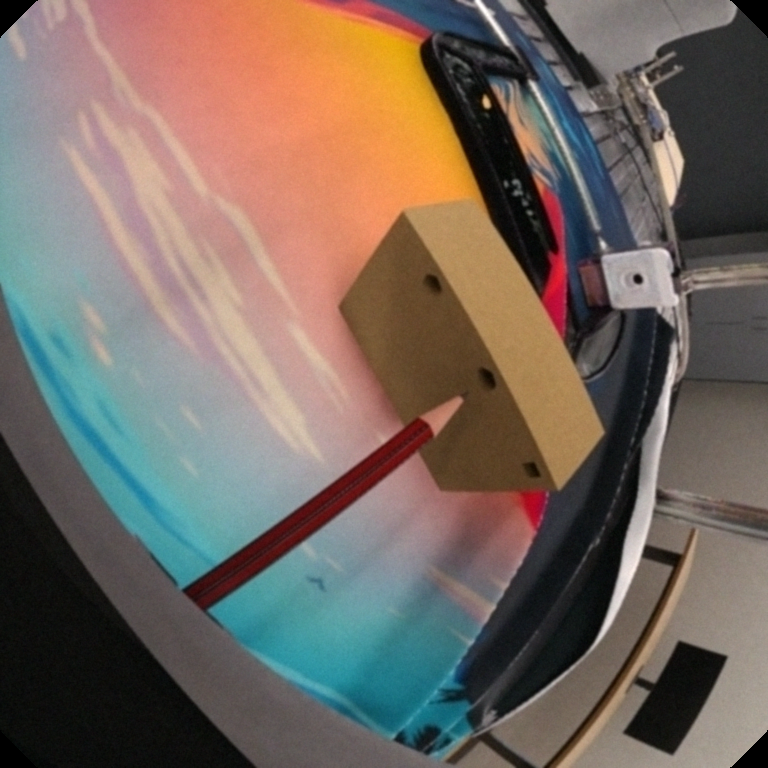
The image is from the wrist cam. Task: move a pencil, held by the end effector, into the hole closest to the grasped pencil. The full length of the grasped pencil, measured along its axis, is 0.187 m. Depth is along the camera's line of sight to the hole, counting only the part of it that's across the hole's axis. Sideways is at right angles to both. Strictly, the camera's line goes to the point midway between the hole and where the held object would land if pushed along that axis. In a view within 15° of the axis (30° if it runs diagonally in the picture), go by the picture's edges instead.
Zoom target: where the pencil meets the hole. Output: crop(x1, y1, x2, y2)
crop(380, 310, 540, 470)
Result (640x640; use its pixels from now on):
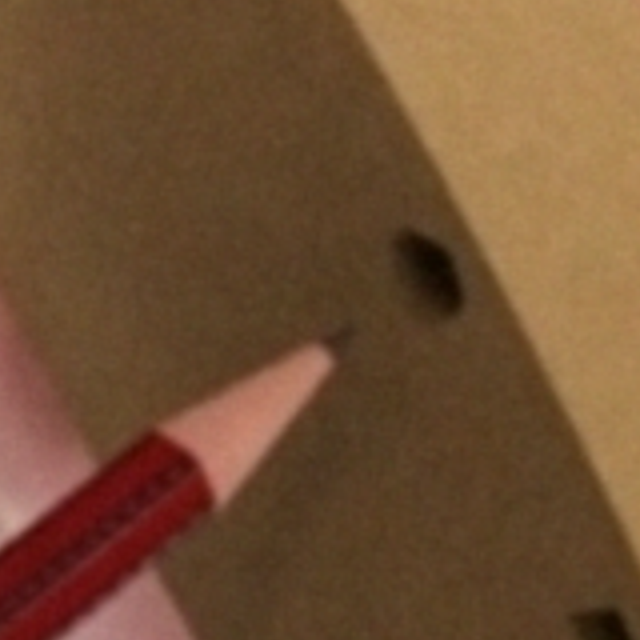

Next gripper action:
Tilt the pencil's tail end 5° toward the top of the picture, pivoting on its leading end. Shift the pencil 2.2 mm toward the viewer. Then slide it straight in.
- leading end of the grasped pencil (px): (356, 326)
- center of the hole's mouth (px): (421, 278)
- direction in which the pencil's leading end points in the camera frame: [0.73, -0.50, 0.46]
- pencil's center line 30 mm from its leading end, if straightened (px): (29, 539)
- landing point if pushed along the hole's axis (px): (406, 292)
